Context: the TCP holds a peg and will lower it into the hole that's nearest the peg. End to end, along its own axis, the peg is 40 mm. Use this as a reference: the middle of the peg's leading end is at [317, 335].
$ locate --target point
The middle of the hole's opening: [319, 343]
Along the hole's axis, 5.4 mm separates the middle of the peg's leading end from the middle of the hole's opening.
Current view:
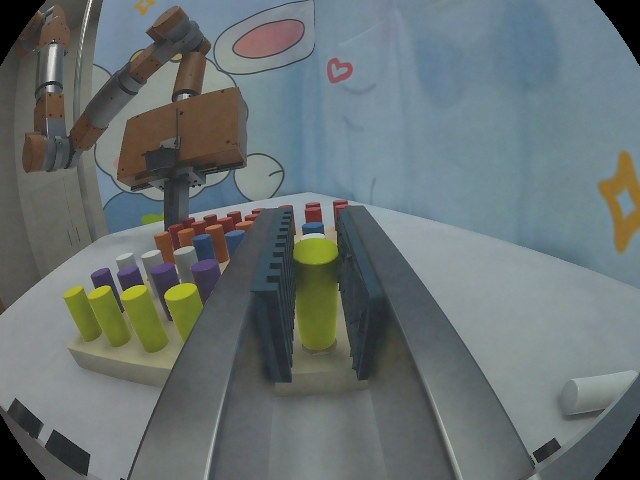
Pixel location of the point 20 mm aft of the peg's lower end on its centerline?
[316, 299]
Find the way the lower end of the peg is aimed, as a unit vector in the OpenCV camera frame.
[0.01, 0.86, 0.51]
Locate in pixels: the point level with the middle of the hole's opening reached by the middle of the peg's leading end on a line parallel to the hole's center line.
[318, 345]
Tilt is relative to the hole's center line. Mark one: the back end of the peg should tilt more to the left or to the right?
left
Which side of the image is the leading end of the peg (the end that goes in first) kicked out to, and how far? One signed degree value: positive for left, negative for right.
3°
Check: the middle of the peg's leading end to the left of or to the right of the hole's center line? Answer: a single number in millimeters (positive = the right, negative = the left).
-0.4
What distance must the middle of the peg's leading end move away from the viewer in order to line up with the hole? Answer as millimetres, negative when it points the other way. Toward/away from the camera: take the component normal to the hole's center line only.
1.5
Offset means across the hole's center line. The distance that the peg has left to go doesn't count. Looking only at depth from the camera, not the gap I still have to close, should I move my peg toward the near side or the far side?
Toward the far side.
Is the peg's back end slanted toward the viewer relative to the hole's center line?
yes
